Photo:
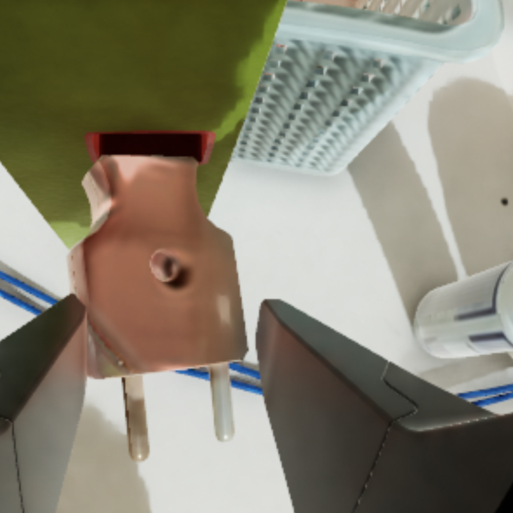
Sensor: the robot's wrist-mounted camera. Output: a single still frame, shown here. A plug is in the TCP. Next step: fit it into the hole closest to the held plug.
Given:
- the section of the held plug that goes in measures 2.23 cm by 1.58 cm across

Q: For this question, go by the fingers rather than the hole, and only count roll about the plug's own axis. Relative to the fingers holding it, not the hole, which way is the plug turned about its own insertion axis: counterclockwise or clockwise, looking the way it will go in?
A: Clockwise
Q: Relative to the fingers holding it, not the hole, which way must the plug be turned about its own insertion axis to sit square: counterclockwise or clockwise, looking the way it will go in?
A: Counterclockwise
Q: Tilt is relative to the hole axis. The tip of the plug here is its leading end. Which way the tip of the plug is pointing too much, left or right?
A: It points too much to the left.
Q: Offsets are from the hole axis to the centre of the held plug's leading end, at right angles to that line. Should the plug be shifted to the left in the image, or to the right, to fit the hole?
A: It should be shifted to the right.
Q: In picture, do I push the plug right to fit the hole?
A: Yes
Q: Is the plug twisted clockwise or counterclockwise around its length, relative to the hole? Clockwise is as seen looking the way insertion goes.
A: clockwise
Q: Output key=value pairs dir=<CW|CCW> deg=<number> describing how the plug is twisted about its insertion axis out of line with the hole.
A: dir=CW deg=20
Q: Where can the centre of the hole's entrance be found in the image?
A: (150, 149)
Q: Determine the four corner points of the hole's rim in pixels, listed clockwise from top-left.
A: (89, 134), (209, 133), (202, 163), (98, 164)
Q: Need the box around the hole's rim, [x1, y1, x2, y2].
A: [89, 133, 209, 164]
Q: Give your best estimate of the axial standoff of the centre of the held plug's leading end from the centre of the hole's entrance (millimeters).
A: 3.7 mm
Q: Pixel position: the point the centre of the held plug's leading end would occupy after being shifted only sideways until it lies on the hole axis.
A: (150, 165)
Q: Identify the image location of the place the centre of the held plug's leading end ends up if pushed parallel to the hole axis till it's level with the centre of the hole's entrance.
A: (137, 149)
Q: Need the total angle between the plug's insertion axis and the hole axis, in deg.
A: 7 degrees
